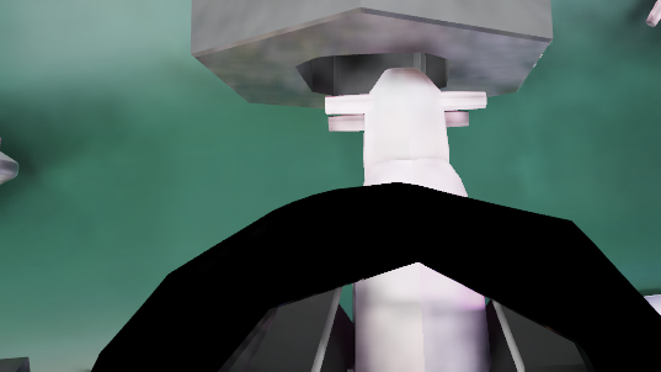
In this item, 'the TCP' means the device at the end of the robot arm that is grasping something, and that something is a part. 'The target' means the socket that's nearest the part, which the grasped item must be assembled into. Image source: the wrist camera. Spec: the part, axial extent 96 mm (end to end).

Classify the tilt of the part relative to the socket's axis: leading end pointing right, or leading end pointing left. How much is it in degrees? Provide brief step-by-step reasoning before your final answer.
Leading end at [400, 77]
50 mm back along its center line: [413, 327]
If it were straight, that would be at [408, 327]
The difference has a component of 5.6 px right
At about 5.17 px/mm, that's 5.6 / 5.17 = 1.1 mm
Its rear end leans asin(1.1 / 50) = 1° that way, so its leading end points left
=> Left, 1°

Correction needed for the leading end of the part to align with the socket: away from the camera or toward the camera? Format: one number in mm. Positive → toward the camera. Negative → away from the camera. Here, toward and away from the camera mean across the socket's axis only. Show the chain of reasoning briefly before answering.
Leading end at [400, 77], socket at [376, 77]
Gap along the axis ≈ 2.1 mm
Pushed straight in, it lands at [399, 67]
Its miss has a component of 9.4 px toward the camera
Scale that way ≈ 1.29 px/mm
Offset = 9.4 / 1.29 = 7.3 mm
=> -7.3

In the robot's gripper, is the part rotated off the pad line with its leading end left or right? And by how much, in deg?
0°
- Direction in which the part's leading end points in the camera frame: [-0.05, -0.99, 0.15]
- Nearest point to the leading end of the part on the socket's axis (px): [376, 86]
